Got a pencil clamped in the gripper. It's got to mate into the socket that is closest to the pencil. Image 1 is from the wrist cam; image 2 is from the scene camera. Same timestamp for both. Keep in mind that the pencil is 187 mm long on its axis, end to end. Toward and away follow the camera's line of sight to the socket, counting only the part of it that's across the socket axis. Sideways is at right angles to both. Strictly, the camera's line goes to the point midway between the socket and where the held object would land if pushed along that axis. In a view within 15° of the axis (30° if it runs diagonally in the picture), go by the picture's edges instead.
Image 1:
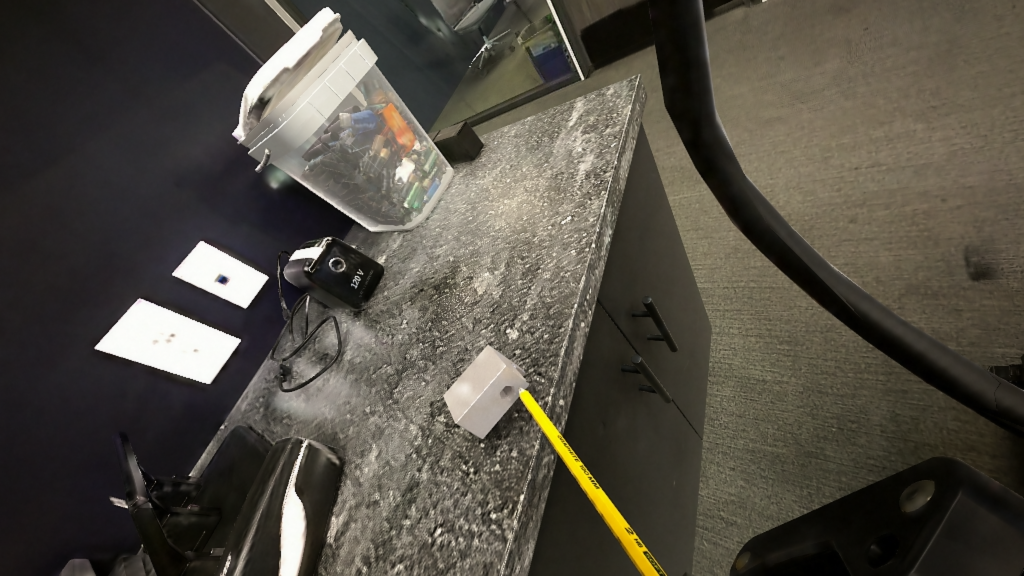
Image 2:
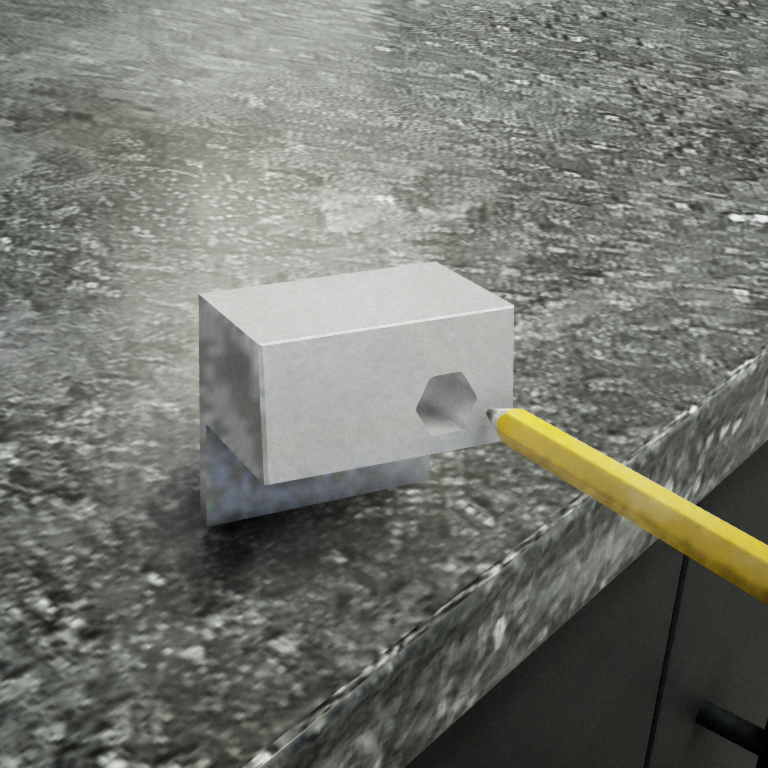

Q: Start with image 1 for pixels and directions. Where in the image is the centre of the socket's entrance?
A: [507, 393]
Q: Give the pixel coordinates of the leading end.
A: [518, 387]
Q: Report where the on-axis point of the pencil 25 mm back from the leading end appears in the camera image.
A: [532, 406]
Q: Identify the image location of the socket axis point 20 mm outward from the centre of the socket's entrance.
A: [519, 408]
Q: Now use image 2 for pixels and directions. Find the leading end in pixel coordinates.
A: [489, 412]
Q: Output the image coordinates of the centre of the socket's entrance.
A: [446, 403]
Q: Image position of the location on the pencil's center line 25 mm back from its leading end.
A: [548, 446]
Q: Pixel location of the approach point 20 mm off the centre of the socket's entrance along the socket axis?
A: [493, 437]
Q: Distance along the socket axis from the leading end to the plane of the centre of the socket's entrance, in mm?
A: 2 mm
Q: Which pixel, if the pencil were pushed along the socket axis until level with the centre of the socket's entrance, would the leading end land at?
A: [484, 409]
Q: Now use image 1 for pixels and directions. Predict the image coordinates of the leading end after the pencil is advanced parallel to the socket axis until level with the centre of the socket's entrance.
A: [517, 386]
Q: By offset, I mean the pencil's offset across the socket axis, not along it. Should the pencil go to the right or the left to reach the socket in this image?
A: The left
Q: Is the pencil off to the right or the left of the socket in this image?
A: The right
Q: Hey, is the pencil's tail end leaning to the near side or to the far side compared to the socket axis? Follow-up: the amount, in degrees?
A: 4 degrees to the near side
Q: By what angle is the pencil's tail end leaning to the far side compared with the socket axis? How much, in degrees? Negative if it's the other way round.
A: -4
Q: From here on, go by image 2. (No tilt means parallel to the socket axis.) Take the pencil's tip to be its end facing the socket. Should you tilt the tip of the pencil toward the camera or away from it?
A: toward
